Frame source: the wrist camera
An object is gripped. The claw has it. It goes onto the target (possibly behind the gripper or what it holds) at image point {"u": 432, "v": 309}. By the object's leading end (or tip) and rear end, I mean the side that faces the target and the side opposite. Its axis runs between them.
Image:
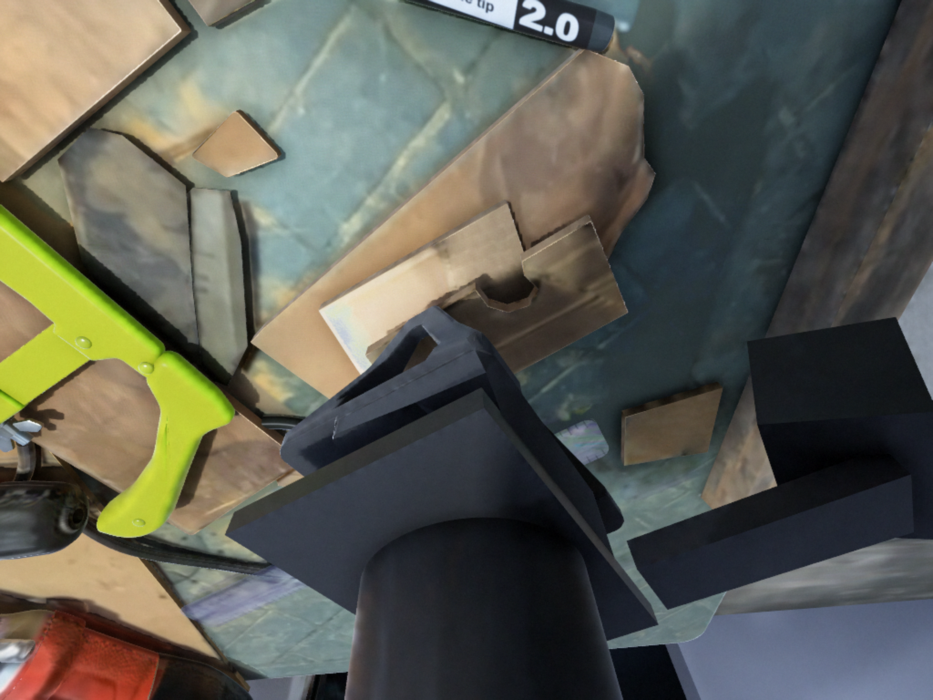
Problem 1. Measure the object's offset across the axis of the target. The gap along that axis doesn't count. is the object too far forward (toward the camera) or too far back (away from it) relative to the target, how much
too far back, 3 mm

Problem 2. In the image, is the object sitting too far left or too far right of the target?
Right

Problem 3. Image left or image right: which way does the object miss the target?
Image right

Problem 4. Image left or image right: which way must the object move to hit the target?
Image left
